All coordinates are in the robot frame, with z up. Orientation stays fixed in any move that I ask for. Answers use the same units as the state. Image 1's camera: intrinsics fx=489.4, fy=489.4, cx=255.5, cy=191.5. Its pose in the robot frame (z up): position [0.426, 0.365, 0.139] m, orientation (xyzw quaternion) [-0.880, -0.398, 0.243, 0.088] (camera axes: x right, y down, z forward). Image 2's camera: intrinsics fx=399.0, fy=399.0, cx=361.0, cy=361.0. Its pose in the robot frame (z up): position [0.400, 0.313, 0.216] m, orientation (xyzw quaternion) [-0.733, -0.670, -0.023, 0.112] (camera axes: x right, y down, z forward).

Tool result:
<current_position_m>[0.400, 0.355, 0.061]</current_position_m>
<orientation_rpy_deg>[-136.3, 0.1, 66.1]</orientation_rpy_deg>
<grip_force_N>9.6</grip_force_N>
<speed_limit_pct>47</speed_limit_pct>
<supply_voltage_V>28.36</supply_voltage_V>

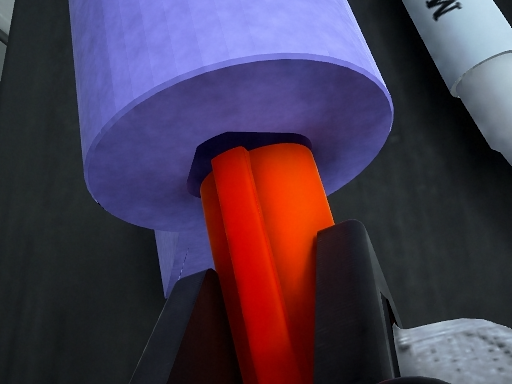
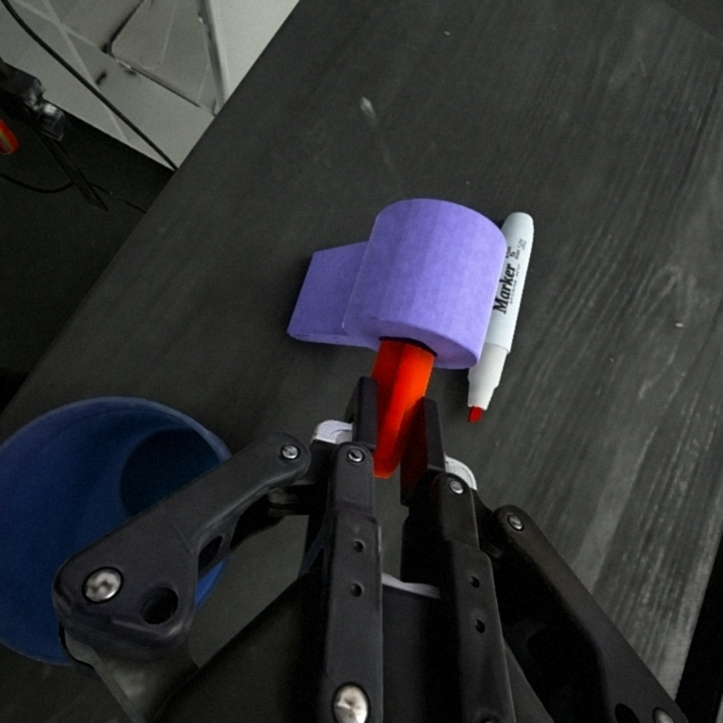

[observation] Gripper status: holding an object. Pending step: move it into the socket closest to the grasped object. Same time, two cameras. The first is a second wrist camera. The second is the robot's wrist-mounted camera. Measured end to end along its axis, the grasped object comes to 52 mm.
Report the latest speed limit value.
47%
